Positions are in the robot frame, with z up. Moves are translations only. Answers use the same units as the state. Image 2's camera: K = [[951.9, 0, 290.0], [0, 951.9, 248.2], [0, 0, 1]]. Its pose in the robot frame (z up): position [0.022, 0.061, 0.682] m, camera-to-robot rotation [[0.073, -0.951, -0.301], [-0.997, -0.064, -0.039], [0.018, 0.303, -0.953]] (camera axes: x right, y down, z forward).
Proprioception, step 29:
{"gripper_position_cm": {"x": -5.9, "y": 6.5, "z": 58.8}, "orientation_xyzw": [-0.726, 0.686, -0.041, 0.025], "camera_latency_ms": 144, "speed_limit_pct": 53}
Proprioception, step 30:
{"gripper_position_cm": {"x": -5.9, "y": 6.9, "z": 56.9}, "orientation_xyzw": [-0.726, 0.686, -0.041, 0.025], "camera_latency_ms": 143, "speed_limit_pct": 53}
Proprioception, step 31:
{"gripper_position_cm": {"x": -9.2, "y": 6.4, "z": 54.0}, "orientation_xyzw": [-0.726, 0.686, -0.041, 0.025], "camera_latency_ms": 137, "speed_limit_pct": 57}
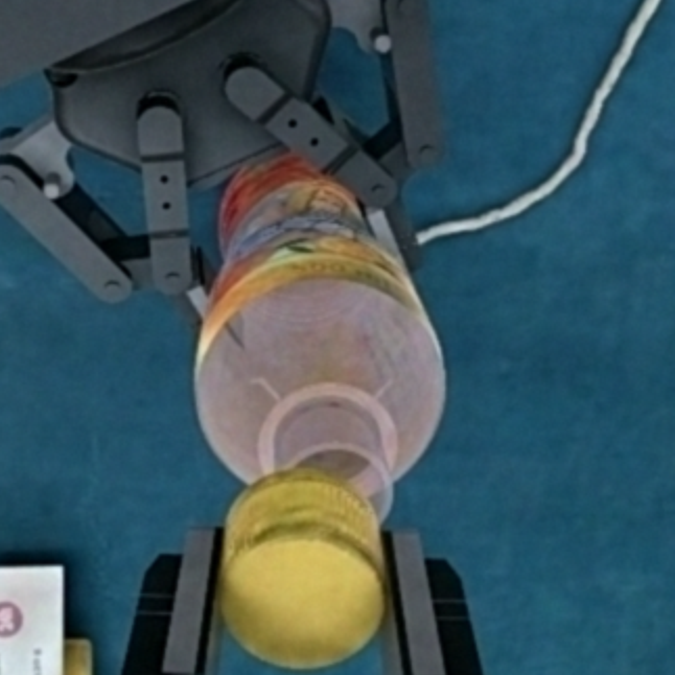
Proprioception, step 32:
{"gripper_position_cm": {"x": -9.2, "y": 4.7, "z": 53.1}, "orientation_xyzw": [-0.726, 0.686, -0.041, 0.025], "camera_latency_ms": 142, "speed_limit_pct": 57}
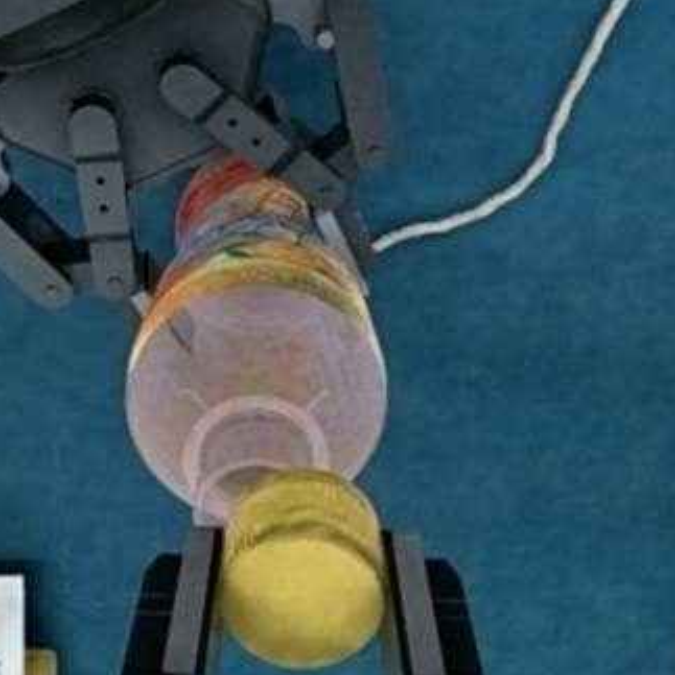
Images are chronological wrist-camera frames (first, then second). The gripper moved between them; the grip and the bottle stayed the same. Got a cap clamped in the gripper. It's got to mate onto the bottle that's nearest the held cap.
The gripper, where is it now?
{"x": -9.2, "y": 4.7, "z": 53.1}
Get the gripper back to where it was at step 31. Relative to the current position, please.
{"x": 0.0, "y": 1.7, "z": 0.9}
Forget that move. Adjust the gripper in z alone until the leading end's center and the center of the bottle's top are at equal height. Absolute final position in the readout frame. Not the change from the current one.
{"x": -9.2, "y": 4.7, "z": 52.5}
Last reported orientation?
[-0.726, 0.686, -0.041, 0.025]
